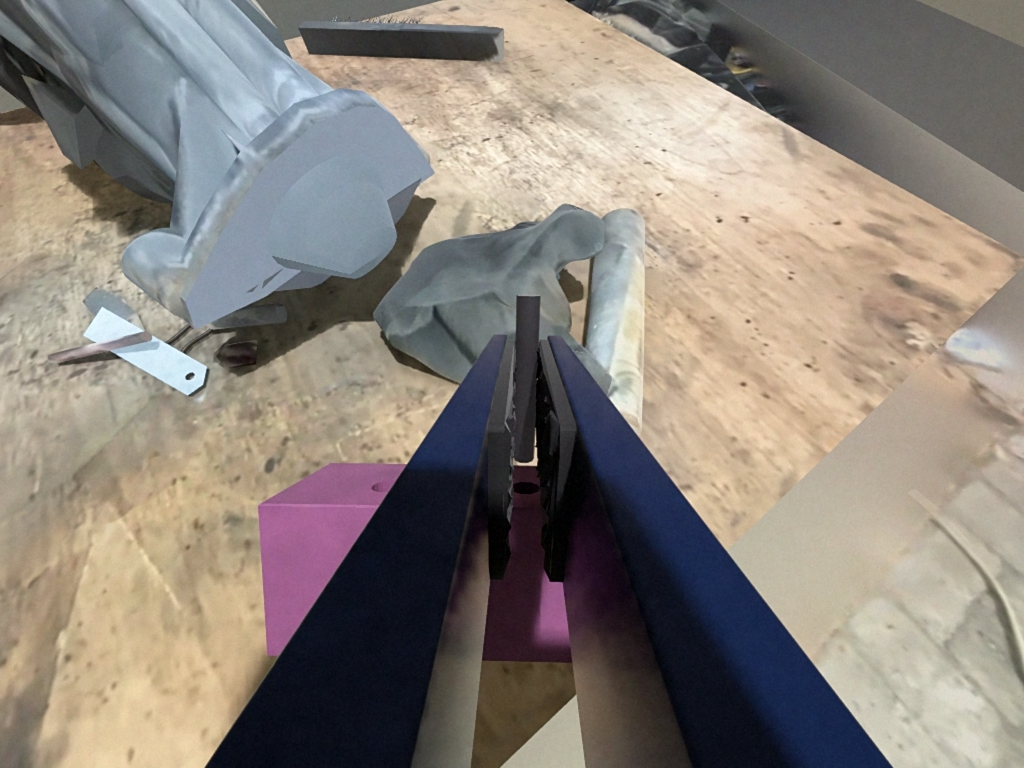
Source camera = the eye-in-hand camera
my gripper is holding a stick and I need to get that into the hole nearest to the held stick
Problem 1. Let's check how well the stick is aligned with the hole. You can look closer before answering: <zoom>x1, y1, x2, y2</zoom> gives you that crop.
<zoom>370, 330, 610, 570</zoom>
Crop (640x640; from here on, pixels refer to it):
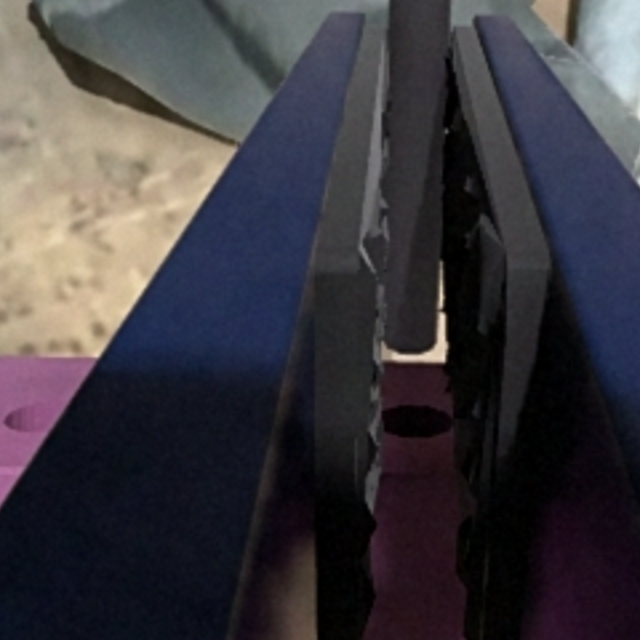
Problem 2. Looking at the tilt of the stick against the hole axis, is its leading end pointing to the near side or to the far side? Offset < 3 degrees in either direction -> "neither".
Far side
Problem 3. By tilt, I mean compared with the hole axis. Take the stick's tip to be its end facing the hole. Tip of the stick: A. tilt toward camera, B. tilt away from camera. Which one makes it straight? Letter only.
A
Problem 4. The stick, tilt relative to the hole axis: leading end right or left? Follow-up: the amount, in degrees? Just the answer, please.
Left, 1 degree
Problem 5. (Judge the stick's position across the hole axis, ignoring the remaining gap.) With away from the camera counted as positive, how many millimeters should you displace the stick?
4.1 mm
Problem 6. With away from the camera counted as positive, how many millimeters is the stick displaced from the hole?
-4.1 mm
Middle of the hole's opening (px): (413, 420)
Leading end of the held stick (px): (410, 340)
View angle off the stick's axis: 59 degrees
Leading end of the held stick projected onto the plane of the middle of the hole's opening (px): (409, 435)
